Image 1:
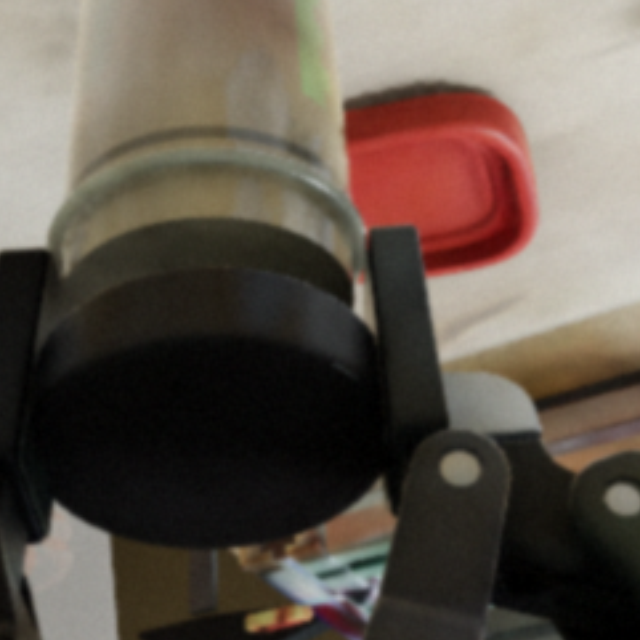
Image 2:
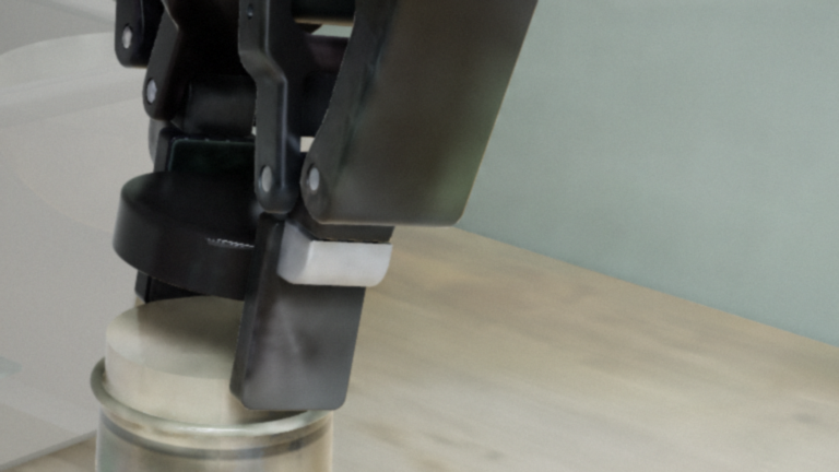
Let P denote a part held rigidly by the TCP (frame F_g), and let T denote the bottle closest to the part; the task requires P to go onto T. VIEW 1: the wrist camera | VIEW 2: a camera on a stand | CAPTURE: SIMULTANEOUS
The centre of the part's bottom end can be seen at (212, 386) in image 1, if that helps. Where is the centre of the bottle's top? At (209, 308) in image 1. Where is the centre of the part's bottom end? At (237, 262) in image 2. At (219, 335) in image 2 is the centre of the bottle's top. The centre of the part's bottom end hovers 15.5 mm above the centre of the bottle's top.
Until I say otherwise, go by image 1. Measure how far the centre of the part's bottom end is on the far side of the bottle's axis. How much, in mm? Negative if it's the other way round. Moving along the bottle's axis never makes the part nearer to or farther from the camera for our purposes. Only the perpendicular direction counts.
-2.9
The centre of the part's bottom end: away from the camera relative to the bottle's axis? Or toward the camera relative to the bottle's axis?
Toward
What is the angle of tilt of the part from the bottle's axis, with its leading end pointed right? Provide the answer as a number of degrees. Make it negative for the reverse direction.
1
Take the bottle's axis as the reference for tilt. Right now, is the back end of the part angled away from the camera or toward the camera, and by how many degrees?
Toward the camera, 8 degrees
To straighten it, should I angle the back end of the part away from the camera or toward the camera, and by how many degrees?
Away from the camera, 8 degrees
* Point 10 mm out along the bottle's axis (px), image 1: (209, 364)
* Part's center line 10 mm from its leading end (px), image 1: (212, 445)
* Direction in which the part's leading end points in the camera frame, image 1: [-0.06, -0.66, 0.75]
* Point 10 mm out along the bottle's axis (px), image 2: (221, 288)
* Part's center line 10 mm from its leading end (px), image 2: (245, 214)
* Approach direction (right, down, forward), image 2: [-0.07, 0.94, 0.33]
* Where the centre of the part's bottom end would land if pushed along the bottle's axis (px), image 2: (234, 335)
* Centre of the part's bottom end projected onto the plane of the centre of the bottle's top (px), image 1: (212, 297)
